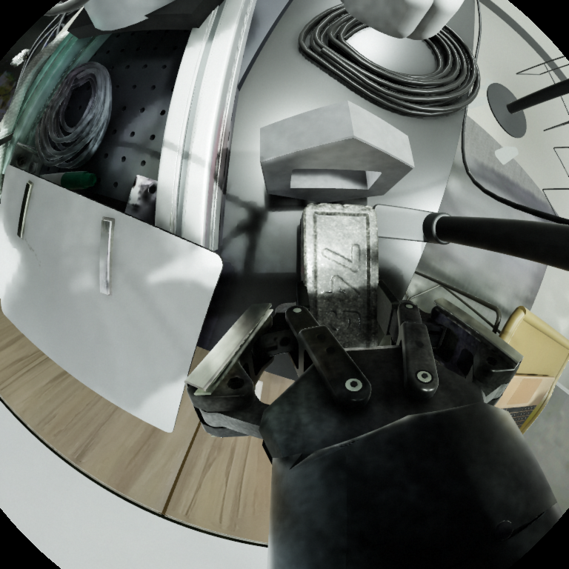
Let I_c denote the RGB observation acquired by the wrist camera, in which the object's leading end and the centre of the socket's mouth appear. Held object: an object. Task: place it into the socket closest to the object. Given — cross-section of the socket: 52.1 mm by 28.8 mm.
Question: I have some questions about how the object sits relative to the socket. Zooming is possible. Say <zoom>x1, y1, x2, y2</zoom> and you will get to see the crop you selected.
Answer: <zoom>200, 110, 480, 390</zoom>
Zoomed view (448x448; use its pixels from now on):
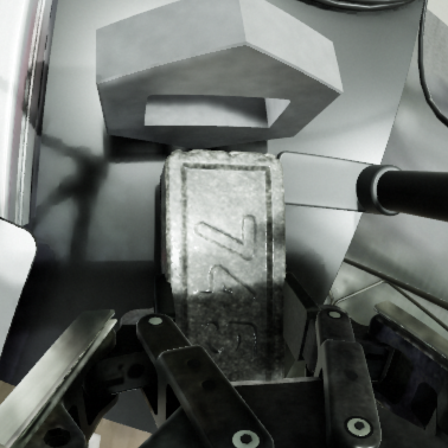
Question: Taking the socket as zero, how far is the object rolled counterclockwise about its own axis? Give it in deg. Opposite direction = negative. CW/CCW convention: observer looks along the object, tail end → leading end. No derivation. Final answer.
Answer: 0
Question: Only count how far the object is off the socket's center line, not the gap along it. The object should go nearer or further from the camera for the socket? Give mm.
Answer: Nearer, 32 mm.
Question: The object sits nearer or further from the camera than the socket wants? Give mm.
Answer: Further, 32 mm.
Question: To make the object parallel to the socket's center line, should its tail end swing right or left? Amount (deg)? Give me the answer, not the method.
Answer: right, 1 degree
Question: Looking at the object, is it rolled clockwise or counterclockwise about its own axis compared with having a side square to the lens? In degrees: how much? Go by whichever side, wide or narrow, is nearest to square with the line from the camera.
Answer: clockwise, 12 degrees
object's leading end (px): [218, 156]
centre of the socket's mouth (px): [214, 111]
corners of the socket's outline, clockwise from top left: [145, 94], [293, 100], [269, 127], [144, 125]
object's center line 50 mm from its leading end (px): [222, 269]
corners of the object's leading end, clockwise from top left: [170, 146], [274, 149], [256, 165], [166, 164]
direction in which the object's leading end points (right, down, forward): [-0.02, -1.00, -0.02]
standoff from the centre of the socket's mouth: 8 mm
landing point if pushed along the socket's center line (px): [216, 139]
